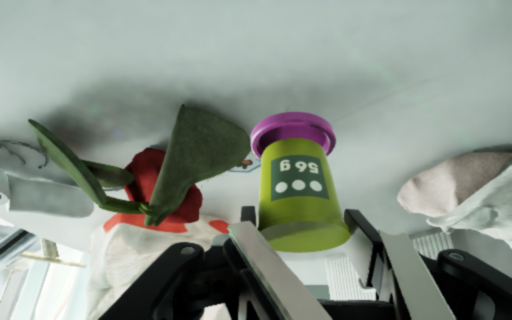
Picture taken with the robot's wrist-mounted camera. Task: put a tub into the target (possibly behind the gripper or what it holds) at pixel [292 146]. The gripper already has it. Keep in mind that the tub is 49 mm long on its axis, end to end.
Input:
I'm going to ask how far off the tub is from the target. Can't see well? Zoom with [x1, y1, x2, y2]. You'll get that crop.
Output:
[170, 80, 360, 270]
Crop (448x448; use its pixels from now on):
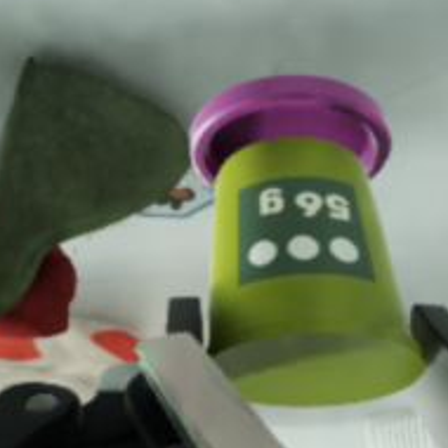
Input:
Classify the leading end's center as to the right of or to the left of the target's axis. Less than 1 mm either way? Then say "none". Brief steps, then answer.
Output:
Leading end at x=290, y=179, target at x=289, y=157
Gap along the axis ≈ 6.2 mm
Pushed straight in, it lands at x=289, y=158
Its miss has a component of 0.4 px to the left
Scale that way ≈ 4.02 px/mm
Offset = 0.4 / 4.02 = 0.1 mm
Final answer: none
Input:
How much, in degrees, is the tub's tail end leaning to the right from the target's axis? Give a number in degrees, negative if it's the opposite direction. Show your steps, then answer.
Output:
Leading end at x=290, y=179
30 mm back along its center line: x=297, y=290
If it were straight, that would be at x=294, y=292
The difference has a component of 2.6 px to the right
At about 4.46 px/mm, that's 2.6 / 4.46 = 0.6 mm
Its tail end leans asin(0.6 / 30) = 1° that way, so its leading end points to the left
Final answer: 1
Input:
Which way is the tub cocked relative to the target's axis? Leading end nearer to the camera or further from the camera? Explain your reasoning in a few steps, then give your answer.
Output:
If it were straight, the tub would be seen about 59° from end-on
It's seen about 57° from end-on
Its tail end leans 59 - 57 = 2° nearer to the camera, so its leading end points further from the camera
Final answer: further
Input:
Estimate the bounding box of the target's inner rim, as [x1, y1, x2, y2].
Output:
[205, 106, 375, 199]
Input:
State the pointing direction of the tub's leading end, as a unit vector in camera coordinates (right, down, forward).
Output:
[0.01, -0.84, 0.54]
